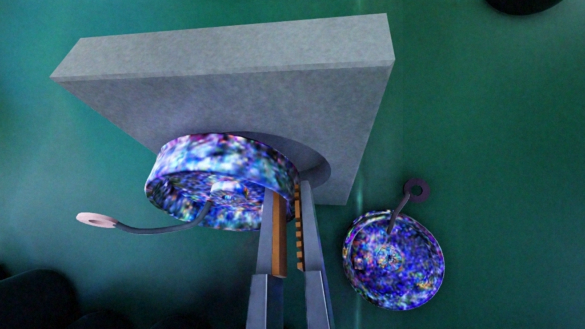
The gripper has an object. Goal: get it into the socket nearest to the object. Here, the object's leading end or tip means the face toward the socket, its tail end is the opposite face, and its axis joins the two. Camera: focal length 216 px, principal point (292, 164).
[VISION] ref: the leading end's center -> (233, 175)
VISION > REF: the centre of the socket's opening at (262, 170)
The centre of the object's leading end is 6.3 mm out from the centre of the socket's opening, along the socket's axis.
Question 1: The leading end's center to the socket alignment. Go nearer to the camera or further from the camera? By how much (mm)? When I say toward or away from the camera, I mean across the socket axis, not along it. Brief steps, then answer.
Leading end at (233, 175), socket at (262, 170)
Gap along the axis ≈ 6.3 mm
Pushed straight in, it lands at (235, 165)
Its miss has a component of 0.8 px nearer to the camera
Scale that way ≈ 0.69 px/mm
Offset = 0.8 / 0.69 = 1.2 mm
Answer: further, 1.2 mm
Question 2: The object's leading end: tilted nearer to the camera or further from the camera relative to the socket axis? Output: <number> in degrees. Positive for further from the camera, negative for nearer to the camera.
9
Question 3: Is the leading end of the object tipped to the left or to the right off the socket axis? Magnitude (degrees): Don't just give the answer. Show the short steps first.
Leading end at (233, 175)
20 mm back along its center line: (226, 209)
If it were straight, that would be at (225, 210)
The difference has a component of 0.5 px to the right
At about 2.02 px/mm, that's 0.5 / 2.02 = 0.2 mm
Its tail end leans asin(0.2 / 20) = 1° that way, so its leading end points to the left
Answer: left, 1°
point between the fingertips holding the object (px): (290, 191)
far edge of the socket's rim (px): (255, 191)
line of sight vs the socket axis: 66°
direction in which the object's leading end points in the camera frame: [0.03, -0.82, 0.57]
